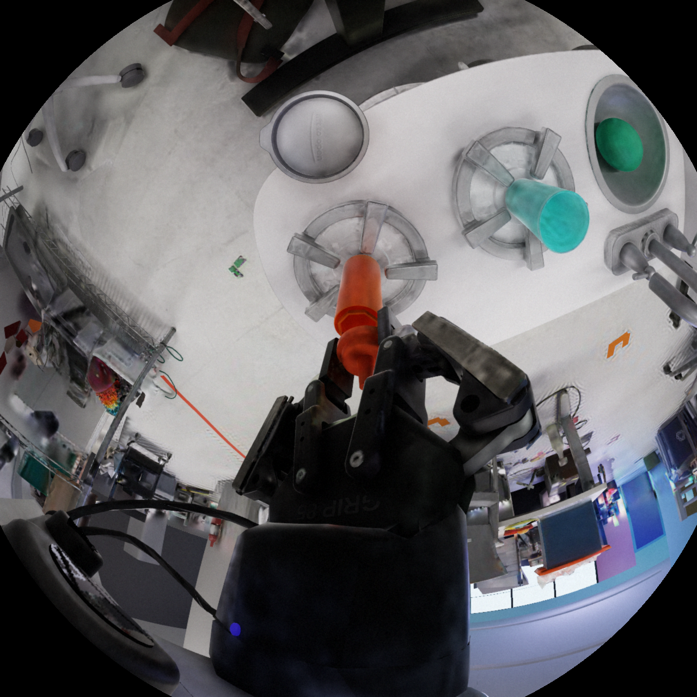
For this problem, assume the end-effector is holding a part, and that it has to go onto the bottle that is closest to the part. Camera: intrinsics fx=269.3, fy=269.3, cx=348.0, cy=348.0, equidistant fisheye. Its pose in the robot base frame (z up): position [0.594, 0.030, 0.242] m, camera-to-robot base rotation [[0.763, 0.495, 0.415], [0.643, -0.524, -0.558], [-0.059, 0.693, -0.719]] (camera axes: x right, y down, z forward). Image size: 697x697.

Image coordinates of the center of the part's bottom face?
(366, 347)

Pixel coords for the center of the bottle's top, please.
(358, 328)

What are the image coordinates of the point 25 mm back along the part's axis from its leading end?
(365, 378)

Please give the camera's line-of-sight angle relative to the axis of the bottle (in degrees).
40 degrees

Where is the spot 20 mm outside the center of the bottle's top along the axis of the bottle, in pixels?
(357, 348)

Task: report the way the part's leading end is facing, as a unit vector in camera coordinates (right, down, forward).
[0.06, -0.65, 0.76]

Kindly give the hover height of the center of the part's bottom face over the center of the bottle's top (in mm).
27.0 mm

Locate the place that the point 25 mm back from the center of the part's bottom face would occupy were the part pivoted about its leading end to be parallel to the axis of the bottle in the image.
(365, 379)

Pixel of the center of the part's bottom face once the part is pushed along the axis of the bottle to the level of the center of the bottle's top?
(366, 320)

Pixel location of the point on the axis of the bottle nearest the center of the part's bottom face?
(356, 356)

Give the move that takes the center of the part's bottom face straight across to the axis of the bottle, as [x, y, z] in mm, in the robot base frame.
[0.7, -9.3, 0.0]

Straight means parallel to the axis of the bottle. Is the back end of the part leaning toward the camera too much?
Yes

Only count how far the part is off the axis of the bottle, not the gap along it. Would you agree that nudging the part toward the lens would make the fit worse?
Yes

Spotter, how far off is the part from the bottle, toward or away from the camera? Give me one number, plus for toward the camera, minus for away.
+7.5 mm

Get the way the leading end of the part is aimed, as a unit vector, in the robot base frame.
[0.03, -0.04, -1.00]

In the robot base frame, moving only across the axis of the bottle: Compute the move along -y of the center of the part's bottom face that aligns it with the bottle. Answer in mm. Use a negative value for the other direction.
+9.3

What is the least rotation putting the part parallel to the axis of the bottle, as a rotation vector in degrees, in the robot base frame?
[2, 2, 0]
